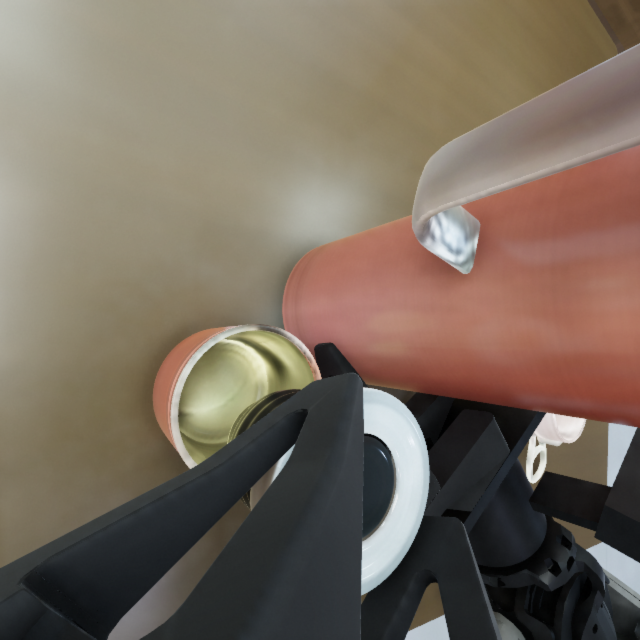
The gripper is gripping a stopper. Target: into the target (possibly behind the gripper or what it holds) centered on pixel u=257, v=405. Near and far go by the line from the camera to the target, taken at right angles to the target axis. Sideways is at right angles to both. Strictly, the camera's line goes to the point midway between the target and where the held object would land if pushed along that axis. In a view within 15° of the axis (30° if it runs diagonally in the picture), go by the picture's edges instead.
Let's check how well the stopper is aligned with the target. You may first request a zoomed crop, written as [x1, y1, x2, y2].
[60, 300, 400, 640]
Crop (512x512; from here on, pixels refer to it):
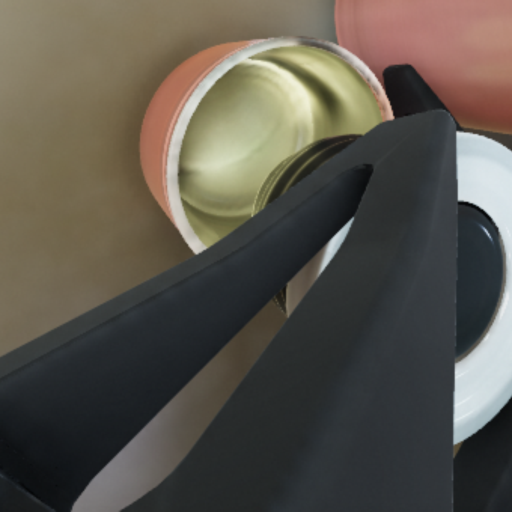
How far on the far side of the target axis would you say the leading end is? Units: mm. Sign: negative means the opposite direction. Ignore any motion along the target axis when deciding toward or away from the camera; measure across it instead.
8.3
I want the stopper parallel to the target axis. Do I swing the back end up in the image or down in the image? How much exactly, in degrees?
down, 1 degree
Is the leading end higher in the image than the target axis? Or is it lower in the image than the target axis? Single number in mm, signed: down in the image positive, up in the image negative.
9.8
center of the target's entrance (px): (296, 158)
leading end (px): (312, 210)
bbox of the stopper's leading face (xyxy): [250, 146, 366, 276]
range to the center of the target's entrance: 14.7 cm
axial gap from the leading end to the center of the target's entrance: 4.7 mm
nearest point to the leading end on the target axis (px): (304, 161)
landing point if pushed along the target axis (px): (304, 205)
